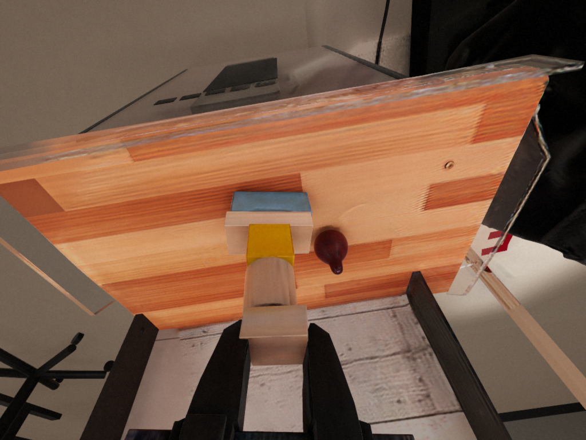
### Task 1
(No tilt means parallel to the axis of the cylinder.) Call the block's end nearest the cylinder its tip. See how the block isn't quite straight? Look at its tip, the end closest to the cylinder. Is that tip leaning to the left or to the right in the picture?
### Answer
Right
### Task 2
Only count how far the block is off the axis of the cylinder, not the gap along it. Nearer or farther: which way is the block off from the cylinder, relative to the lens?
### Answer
Nearer
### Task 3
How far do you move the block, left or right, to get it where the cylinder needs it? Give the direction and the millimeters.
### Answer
4.2 mm left
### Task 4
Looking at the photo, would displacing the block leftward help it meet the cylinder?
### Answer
Yes
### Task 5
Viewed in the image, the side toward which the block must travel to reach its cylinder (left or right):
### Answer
Left
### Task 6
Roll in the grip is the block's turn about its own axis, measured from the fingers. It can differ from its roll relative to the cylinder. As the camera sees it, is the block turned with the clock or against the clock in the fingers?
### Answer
against
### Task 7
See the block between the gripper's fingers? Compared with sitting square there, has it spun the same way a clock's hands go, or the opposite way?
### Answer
It has spun the opposite way to a clock's hands, by 9°.
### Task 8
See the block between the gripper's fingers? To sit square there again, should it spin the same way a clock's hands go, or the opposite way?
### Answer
It should spin the same way as a clock's hands, by 9°.
